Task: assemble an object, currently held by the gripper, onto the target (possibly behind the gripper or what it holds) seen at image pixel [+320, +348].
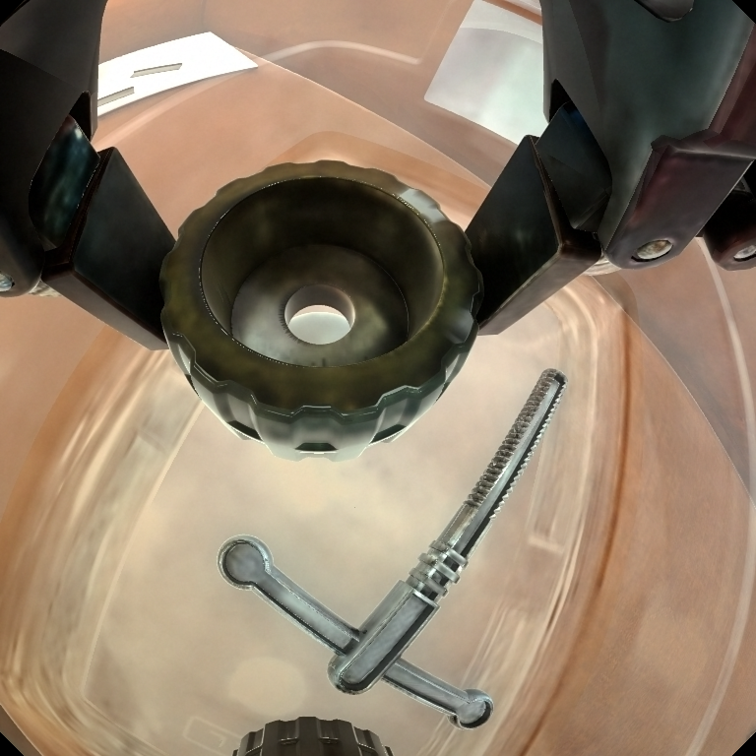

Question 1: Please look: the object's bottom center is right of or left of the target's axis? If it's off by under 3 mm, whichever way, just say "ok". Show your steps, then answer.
Bottom at x=318, y=333, target at x=320, y=348
Gap along the axis ≈ 4.3 mm
Pushed straight on, it lands at x=318, y=342
Its miss has a component of 1.4 px left
Scale that way ≈ 4.03 px/mm
Offset = 1.4 / 4.03 = 0.3 mm
=> ok

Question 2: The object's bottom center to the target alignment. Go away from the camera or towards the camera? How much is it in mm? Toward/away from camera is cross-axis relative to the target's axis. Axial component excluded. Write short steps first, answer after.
Bottom at x=318, y=333, target at x=320, y=348
Gap along the axis ≈ 4.3 mm
Pushed straight on, it lands at x=318, y=342
Its miss has a component of 6.4 px away from the camera
Scale that way ≈ 3.64 px/mm
Offset = 6.4 / 3.64 = 1.8 mm
=> 1.8 mm towards

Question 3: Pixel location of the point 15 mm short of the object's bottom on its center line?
x=320, y=299

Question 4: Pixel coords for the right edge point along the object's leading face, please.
x=441, y=338

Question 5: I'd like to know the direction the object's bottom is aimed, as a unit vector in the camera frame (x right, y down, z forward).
[-0.17, 0.36, 0.92]

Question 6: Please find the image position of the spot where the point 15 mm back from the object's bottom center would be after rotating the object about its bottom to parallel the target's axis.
x=319, y=299
